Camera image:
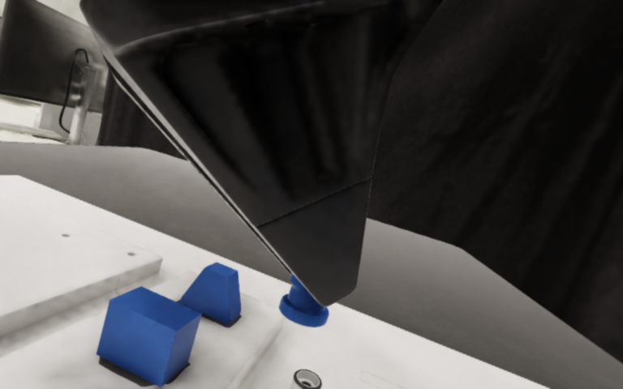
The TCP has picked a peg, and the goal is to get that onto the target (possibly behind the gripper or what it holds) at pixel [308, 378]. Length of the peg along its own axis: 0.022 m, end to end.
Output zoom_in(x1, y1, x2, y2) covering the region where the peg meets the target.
zoom_in(220, 259, 350, 389)
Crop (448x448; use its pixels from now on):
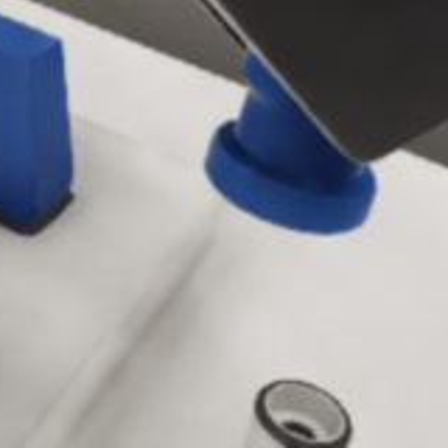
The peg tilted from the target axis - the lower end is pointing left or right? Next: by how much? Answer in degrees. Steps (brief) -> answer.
Lower end at (284, 192)
10 mm back along its center line: (320, 78)
If it were straight, that would be at (321, 81)
The difference has a component of 1.4 px left
At about 12.23 px/mm, that's 1.4 / 12.23 = 0.1 mm
Its top leans asin(0.1 / 10) = 1° that way, so its lower end points right
So: right, 1°
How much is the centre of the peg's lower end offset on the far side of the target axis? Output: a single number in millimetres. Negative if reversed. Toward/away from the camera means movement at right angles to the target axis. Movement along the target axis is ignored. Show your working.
Lower end at (284, 192), target at (305, 411)
Gap along the axis ≈ 16.1 mm
Pushed straight on, it lands at (228, 365)
Its miss has a component of 14.7 px to the far side
Scale that way ≈ 7.35 px/mm
Offset = 14.7 / 7.35 = 2.0 mm
So: 2.0
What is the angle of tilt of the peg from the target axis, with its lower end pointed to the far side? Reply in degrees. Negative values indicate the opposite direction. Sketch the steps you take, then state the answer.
If it were straight, the peg would be seen about 64° from end-on
It's seen about 68° from end-on
Its top leans 68 - 64 = 4° to the far side, so its lower end points to the near side
So: -4
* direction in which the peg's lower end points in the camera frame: [-0.30, 0.95, 0.06]
